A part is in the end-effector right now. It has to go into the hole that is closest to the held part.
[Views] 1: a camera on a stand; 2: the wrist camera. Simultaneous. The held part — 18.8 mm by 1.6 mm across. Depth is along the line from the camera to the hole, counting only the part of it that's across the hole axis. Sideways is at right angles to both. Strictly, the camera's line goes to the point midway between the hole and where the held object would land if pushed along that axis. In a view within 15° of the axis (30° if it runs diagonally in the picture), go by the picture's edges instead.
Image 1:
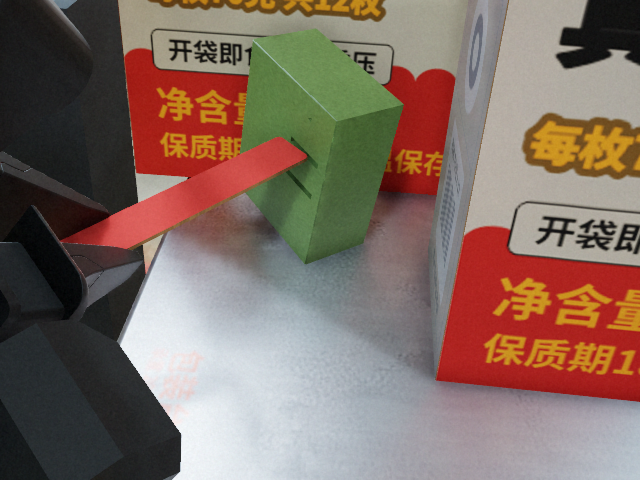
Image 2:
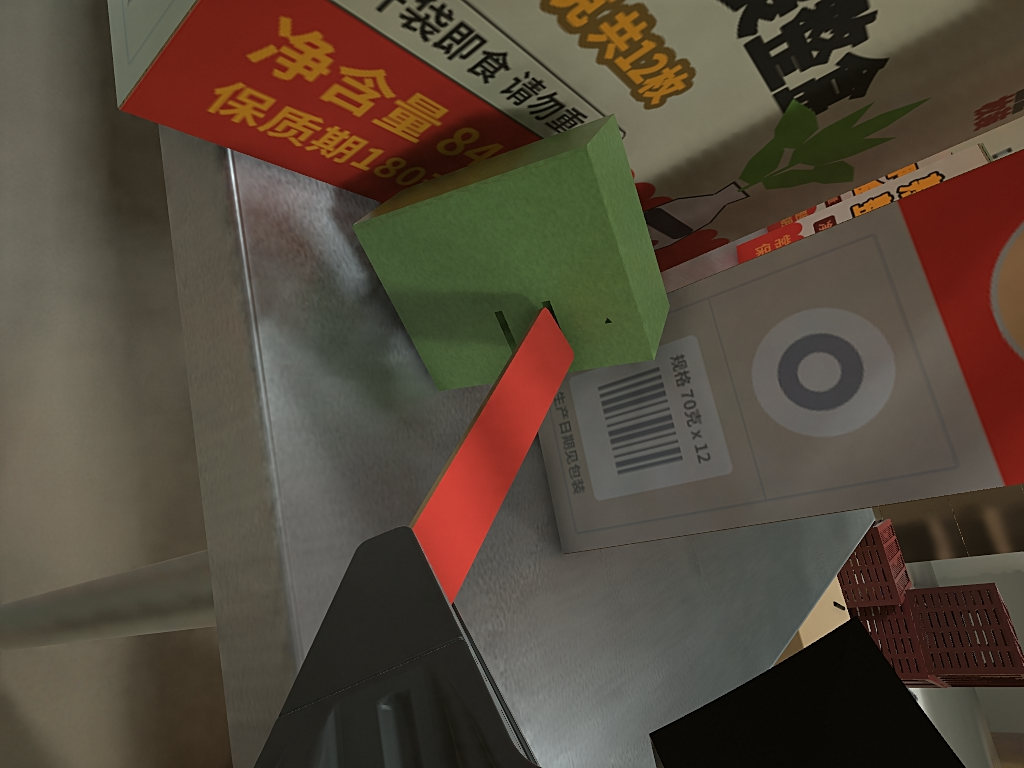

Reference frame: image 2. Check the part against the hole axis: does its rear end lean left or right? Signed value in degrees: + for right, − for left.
0.0
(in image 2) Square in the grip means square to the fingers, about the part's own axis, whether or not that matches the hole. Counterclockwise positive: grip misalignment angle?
+18.6°
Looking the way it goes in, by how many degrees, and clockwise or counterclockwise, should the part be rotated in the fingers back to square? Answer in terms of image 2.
It should be rotated 18.6° clockwise back to square.
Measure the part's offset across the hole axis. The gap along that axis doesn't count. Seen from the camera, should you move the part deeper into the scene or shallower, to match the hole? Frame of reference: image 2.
Deeper
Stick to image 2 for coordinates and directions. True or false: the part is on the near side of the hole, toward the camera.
True
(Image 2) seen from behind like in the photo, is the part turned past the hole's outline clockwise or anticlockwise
anticlockwise
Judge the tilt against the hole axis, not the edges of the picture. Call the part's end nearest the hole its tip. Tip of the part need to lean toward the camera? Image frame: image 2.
No
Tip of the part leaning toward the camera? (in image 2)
Yes
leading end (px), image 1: [294, 147]
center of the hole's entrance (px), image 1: [304, 152]
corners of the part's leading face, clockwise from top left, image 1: [279, 135], [309, 156], [309, 159], [279, 139]
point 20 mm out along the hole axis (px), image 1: [261, 164]
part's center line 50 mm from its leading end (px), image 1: [189, 199]
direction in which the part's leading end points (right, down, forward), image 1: [0.76, -0.44, 0.48]
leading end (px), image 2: [558, 330]
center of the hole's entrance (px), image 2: [556, 330]
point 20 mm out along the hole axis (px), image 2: [536, 367]
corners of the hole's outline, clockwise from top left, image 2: [541, 302], [549, 300], [571, 357], [563, 358]
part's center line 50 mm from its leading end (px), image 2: [486, 462]
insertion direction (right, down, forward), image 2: [0.33, -0.57, 0.75]
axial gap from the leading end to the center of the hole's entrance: 4.1 mm
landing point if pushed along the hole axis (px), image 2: [562, 323]
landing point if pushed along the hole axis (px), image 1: [302, 145]
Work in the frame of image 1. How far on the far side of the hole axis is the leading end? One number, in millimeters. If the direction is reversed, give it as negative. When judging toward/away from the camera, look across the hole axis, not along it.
-0.4
